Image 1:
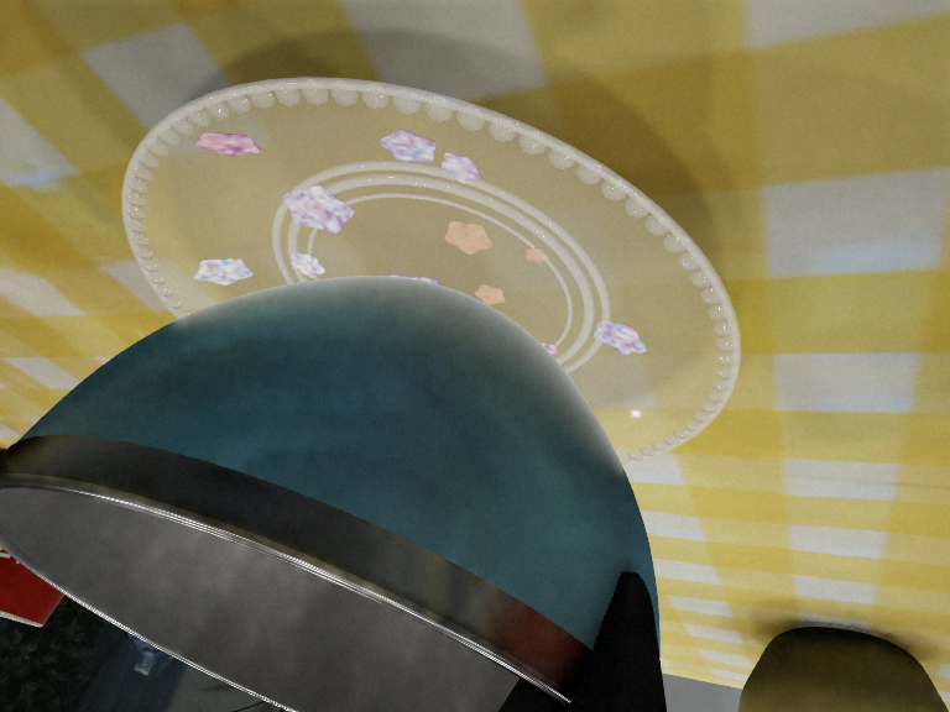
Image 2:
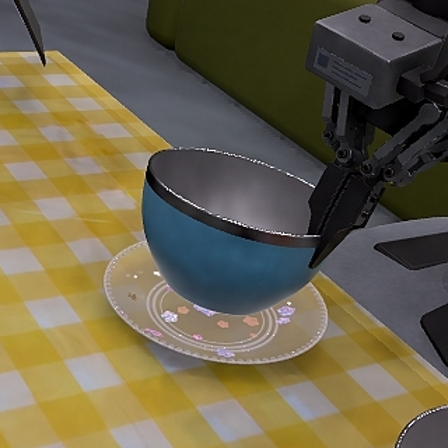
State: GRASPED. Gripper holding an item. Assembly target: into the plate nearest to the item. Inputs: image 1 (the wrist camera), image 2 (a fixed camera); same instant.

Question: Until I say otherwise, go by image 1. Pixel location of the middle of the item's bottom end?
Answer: (436, 380)

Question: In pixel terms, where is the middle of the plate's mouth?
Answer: (421, 343)

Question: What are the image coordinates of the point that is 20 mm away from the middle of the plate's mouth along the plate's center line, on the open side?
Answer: (396, 415)

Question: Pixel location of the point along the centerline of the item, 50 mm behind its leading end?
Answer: (346, 576)

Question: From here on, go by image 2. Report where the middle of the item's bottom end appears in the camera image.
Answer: (215, 287)

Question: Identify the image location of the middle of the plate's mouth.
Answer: (216, 292)

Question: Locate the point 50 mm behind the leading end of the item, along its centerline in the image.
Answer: (238, 215)

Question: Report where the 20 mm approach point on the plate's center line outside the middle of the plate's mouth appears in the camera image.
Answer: (222, 265)

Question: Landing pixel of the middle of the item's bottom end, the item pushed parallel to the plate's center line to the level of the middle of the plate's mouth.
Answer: (212, 297)

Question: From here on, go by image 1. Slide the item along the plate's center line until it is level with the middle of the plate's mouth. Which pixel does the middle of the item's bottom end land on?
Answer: (444, 355)

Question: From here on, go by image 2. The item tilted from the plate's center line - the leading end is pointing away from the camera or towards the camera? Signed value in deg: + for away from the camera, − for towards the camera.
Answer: -6

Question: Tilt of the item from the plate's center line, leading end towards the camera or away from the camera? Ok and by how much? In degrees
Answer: Towards, 6°

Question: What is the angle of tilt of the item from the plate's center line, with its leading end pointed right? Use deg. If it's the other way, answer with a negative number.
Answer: -5

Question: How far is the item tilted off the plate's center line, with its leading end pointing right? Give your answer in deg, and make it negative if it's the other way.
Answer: -5

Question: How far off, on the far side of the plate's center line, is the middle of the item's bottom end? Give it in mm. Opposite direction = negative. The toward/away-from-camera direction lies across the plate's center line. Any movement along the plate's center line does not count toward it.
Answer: -6.4

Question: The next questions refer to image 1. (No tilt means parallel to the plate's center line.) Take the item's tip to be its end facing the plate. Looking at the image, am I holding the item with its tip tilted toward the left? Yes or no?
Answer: No

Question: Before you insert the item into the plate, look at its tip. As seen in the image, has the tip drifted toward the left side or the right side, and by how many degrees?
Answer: The right side, 6 degrees
